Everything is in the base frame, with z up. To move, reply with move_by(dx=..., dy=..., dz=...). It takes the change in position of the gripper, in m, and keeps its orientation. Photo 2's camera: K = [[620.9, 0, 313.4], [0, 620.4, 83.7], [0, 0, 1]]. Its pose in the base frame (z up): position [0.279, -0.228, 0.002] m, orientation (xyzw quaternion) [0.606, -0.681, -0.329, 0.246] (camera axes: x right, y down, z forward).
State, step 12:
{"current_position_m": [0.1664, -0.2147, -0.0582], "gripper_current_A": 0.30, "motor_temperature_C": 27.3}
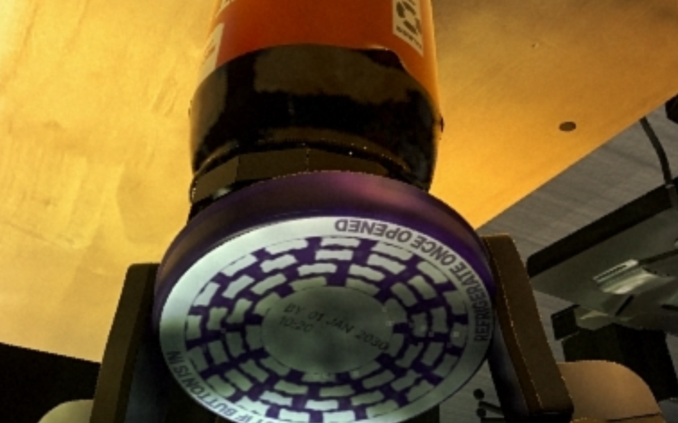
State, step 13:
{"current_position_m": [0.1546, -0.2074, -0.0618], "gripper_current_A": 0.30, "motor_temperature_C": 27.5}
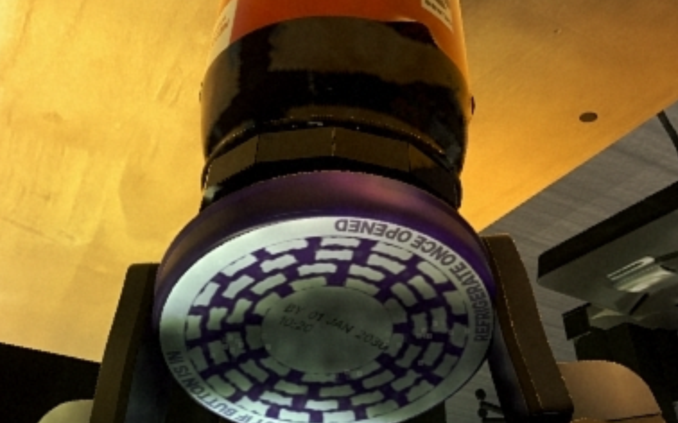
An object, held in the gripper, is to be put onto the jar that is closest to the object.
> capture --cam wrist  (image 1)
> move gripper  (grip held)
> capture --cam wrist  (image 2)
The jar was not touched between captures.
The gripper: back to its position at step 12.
move_by(dx=0.0118, dy=-0.0073, dz=0.0036)

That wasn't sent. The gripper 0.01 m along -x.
move_by(dx=-0.0100, dy=0.0000, dz=0.0000)

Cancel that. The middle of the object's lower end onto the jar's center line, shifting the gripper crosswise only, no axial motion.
move_by(dx=-0.0065, dy=0.0010, dz=0.0000)
